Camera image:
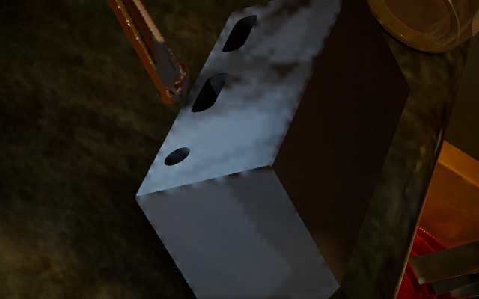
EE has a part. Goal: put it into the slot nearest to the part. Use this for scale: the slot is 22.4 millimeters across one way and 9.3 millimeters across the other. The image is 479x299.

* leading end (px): (180, 92)
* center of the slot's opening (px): (209, 92)
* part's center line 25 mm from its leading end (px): (145, 32)
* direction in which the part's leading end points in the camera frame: [0.44, 0.78, 0.44]
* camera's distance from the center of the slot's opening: 58.1 cm
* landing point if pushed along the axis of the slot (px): (182, 96)
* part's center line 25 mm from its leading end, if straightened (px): (145, 32)
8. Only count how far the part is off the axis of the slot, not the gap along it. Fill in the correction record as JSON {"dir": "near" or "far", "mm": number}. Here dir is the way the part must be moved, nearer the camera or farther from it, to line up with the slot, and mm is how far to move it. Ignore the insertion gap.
{"dir": "near", "mm": 8}
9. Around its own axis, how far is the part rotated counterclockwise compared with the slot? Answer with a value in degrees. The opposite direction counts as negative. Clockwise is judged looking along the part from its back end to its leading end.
12
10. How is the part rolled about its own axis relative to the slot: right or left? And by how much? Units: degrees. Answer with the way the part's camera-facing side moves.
right, 12°
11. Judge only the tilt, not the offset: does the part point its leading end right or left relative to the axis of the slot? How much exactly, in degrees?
0°
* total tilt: 1°
